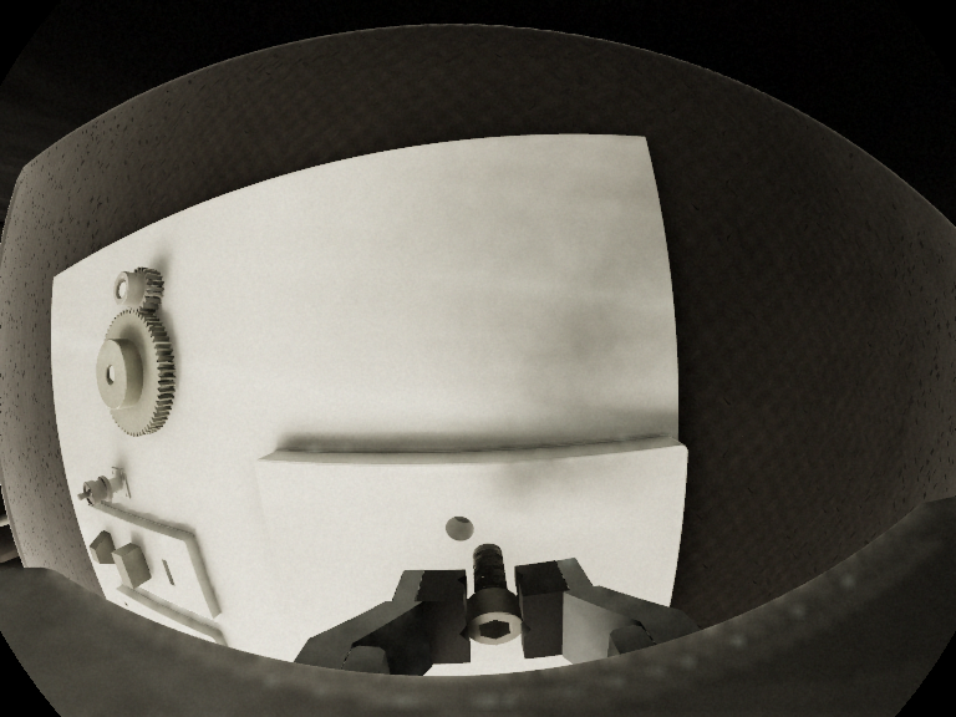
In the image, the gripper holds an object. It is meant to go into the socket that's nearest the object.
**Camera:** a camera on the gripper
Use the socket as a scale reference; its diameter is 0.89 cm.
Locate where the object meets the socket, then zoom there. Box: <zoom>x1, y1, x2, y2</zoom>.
<zoom>390, 490, 550, 650</zoom>
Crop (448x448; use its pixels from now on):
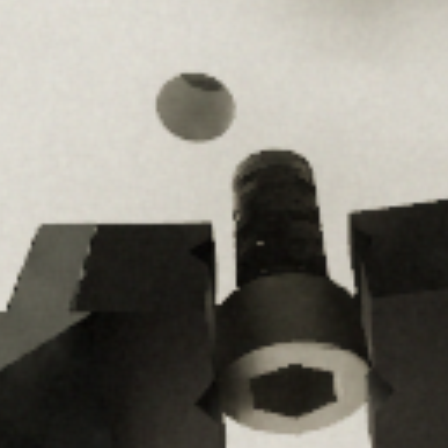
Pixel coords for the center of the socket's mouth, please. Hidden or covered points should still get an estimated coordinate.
(195, 108)
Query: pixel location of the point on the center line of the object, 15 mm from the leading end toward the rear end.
(282, 279)
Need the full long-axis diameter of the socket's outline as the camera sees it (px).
79
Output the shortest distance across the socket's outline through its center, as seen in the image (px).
67
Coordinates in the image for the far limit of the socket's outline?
(189, 140)
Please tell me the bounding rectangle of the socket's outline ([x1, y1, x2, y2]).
[156, 73, 234, 141]
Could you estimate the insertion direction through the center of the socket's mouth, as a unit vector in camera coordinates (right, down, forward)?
[0.08, -0.02, 1.00]
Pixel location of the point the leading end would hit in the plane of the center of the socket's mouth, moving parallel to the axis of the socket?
(280, 105)
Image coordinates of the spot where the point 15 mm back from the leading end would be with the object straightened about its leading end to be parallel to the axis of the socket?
(262, 259)
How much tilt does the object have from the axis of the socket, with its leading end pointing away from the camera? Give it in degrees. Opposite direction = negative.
-8
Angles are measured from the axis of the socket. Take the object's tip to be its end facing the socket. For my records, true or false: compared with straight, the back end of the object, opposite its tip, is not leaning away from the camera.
False
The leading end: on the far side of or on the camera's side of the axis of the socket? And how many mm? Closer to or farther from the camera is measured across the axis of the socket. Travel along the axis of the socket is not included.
2 mm to the camera's side
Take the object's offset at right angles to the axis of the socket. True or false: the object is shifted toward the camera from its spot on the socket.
True
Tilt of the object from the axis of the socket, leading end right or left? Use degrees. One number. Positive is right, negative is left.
-8
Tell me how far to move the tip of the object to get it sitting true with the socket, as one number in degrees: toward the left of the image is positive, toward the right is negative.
-8°
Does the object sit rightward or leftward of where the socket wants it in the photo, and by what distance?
Rightward, 9 mm
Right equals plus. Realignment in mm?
-9 mm
